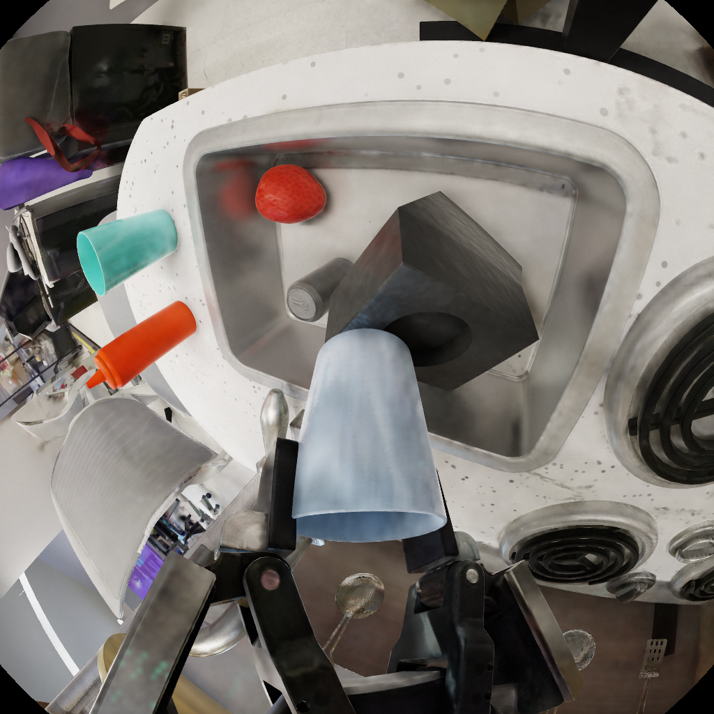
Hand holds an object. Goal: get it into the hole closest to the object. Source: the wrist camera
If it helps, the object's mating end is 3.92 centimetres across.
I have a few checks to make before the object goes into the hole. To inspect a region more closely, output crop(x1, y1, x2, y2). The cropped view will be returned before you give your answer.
crop(220, 210, 600, 590)
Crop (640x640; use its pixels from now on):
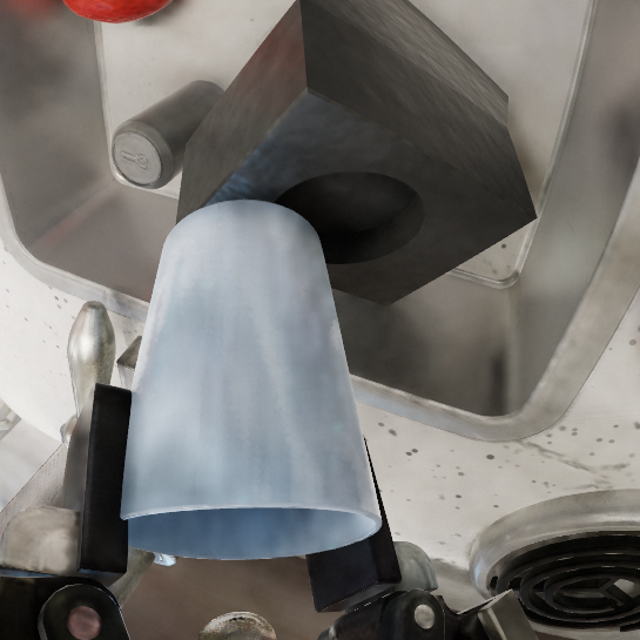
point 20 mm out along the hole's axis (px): (351, 292)
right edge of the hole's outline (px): (424, 221)
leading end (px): (242, 255)
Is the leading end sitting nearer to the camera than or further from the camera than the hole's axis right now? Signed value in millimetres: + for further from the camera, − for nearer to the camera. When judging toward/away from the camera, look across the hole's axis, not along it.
-6
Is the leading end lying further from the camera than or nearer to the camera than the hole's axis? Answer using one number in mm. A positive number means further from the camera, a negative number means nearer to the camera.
-6
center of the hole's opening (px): (346, 223)
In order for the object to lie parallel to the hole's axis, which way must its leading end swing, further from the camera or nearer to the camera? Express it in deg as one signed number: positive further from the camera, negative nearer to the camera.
-10
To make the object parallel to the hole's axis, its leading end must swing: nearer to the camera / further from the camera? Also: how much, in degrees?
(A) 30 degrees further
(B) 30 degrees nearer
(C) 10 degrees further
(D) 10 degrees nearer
D
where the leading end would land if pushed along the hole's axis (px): (243, 210)
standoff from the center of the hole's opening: 13 mm
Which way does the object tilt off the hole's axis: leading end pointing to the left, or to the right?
left
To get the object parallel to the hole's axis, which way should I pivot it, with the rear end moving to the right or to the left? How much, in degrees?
left, 5 degrees
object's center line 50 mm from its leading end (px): (249, 459)
